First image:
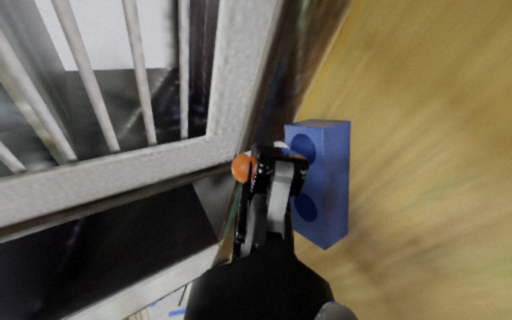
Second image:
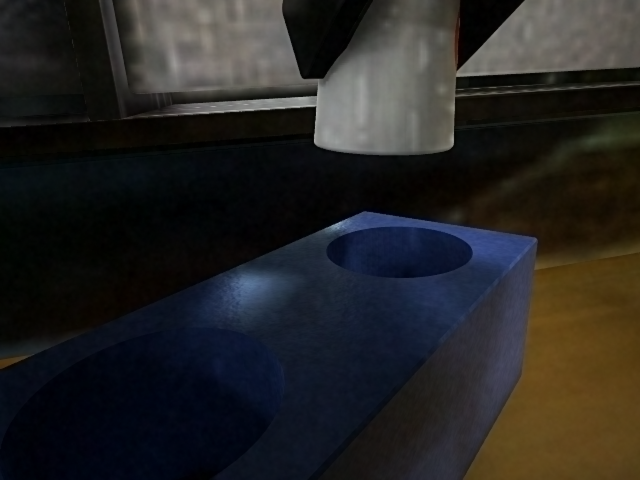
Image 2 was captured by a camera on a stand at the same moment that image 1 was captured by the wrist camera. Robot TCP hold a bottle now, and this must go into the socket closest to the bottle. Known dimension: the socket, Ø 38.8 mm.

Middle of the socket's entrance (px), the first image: (302, 150)
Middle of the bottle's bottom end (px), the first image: (281, 156)
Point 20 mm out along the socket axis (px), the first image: (289, 154)
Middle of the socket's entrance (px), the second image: (397, 248)
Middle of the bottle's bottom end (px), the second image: (382, 145)
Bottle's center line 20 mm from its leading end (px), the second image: (386, 60)
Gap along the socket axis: 27.7 mm
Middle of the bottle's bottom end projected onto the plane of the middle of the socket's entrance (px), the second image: (382, 247)
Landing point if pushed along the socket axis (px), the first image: (300, 151)
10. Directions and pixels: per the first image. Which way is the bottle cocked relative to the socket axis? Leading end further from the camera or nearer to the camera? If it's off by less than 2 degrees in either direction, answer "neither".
Further
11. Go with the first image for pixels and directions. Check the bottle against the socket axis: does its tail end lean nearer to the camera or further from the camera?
Nearer
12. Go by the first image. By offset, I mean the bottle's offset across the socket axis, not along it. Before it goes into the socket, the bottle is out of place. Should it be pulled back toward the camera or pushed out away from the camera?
Pulled back
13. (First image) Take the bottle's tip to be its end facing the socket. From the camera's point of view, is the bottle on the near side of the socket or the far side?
The far side.
